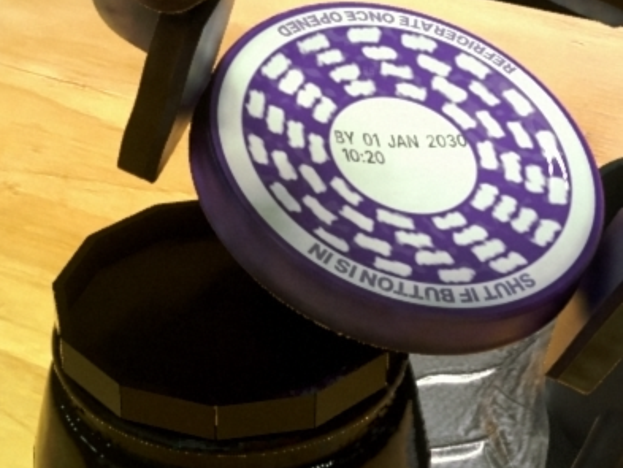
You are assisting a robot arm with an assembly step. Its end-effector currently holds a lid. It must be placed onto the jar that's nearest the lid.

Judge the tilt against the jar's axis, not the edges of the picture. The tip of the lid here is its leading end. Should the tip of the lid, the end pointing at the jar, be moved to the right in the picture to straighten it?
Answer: Yes

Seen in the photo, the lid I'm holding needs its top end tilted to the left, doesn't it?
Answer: Yes

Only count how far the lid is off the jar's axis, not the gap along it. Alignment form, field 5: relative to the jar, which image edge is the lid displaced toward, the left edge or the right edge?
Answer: Right edge

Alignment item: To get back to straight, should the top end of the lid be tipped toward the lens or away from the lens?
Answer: The top end should be tipped 17° away from the lens.
